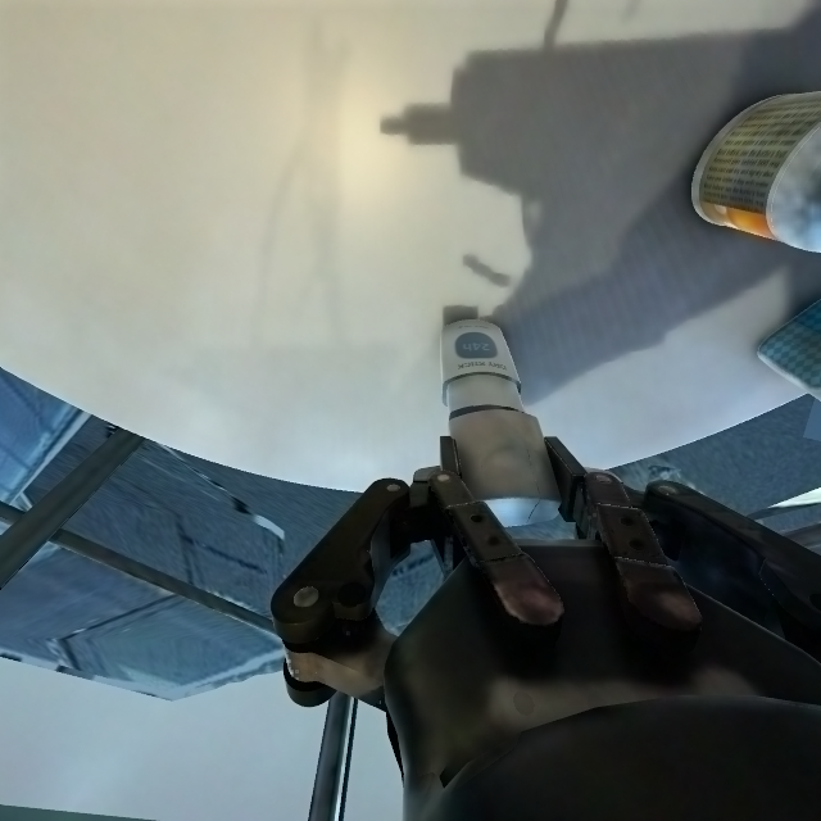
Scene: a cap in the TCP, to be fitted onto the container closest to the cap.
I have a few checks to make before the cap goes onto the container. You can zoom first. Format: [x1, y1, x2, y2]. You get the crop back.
[390, 340, 590, 540]
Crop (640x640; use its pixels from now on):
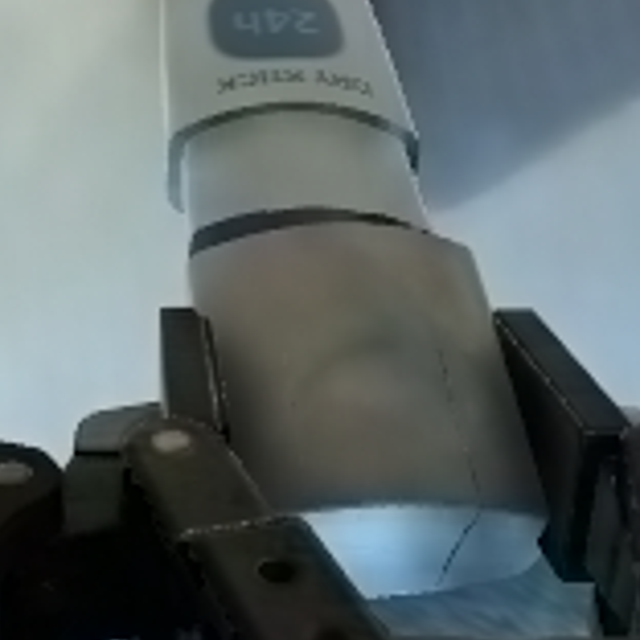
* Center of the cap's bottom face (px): (323, 283)
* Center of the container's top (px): (309, 269)
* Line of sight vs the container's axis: 41.0°
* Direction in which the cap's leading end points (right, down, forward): [0.01, -0.75, 0.66]
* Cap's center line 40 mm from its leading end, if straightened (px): (364, 485)
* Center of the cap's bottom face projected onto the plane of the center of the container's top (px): (320, 267)
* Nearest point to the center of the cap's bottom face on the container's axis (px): (312, 285)
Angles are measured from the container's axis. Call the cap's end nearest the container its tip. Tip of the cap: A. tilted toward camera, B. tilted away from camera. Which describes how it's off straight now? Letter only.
A
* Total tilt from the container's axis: 11.1°
